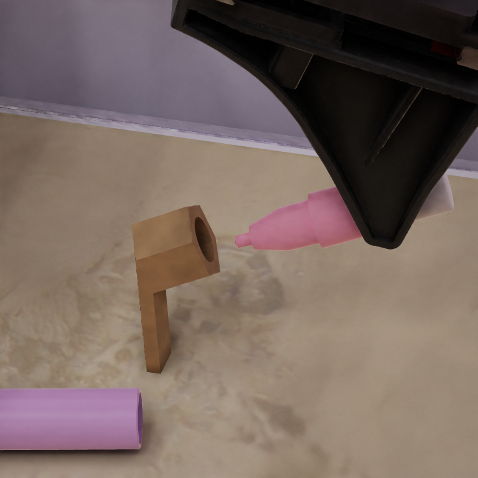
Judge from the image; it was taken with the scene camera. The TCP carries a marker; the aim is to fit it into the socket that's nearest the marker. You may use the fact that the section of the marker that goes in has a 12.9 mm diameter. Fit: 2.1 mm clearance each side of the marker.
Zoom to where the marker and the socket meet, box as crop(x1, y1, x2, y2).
crop(140, 110, 370, 340)
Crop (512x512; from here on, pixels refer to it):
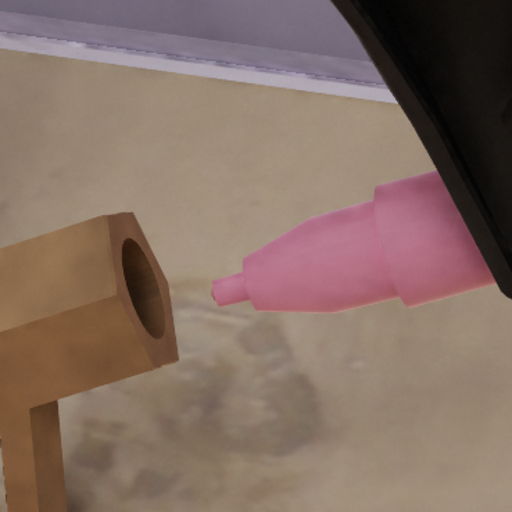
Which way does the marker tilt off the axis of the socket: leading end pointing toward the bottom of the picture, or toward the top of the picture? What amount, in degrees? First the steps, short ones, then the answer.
Leading end at [211, 295]
30 mm back along its center line: [388, 248]
If it were straight, that would be at [385, 240]
The difference has a component of 8.3 px toward the bottom of the picture
At about 6.32 px/mm, that's 8.3 / 6.32 = 1.3 mm
Its back end leans asin(1.3 / 30) = 2° that way, so its leading end points toward the top of the picture
=> Up, 2 degrees
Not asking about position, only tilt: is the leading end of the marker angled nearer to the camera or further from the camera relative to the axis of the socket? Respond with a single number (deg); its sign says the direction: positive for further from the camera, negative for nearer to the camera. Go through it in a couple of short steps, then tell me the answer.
Leading end at [211, 295]
30 mm back along its center line: [388, 248]
If it were straight, that would be at [385, 240]
The difference has a component of 0.8 px further from the camera
At about 1.35 px/mm, that's 0.8 / 1.35 = 0.6 mm
Its back end leans asin(0.6 / 30) = 1° that way, so its leading end points nearer to the camera
=> -1
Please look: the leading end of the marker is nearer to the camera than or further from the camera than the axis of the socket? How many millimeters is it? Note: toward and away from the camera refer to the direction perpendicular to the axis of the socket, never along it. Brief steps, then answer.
Leading end at [211, 295], socket at [143, 288]
Gap along the axis ≈ 10.8 mm
Pushed straight in, it lands at [149, 314]
Its miss has a component of 2.3 px nearer to the camera
Scale that way ≈ 1.77 px/mm
Offset = 2.3 / 1.77 = 1.3 mm
=> Nearer, 1.3 mm
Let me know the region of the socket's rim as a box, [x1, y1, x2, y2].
[121, 238, 164, 339]
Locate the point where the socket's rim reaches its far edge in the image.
[157, 284]
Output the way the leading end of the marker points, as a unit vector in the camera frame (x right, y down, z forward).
[-0.94, 0.25, 0.24]
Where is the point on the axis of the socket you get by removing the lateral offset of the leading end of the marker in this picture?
[204, 269]
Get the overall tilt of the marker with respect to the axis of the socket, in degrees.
3 degrees
